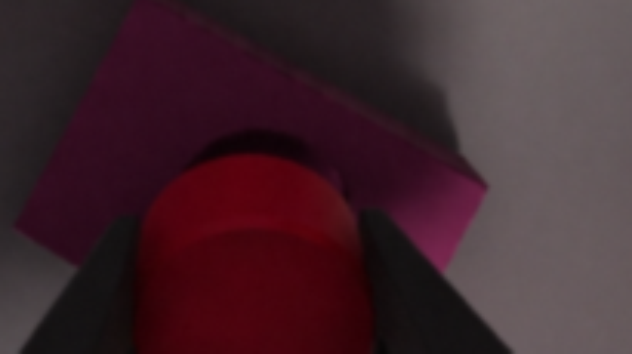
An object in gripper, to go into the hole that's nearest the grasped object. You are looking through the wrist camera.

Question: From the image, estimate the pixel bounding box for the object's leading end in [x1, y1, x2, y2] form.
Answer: [138, 154, 359, 346]
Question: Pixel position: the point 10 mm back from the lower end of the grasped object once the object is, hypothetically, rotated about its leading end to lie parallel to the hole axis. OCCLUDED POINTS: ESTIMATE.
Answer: (245, 283)
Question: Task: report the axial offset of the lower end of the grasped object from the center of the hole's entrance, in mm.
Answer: 31
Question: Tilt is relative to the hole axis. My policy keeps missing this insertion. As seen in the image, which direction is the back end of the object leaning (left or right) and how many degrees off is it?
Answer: Right, 7 degrees
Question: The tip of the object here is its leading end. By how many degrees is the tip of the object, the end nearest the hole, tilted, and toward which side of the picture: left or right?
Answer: 7° to the left
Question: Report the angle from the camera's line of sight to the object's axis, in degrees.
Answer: 37
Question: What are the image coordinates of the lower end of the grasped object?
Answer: (249, 253)
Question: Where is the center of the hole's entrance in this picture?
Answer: (260, 222)
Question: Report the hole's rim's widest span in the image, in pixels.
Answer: 190
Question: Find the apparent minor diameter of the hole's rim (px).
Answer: 181
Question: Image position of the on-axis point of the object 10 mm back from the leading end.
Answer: (252, 307)
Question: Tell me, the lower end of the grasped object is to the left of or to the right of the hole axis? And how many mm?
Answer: 1 mm left
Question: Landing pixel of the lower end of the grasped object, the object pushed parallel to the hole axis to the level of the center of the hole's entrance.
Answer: (258, 186)
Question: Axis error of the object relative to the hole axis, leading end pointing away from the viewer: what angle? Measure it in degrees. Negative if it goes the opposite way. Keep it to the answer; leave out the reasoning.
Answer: -16
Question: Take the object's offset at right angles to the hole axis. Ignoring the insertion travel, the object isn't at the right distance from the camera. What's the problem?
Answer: It's too close to the camera.
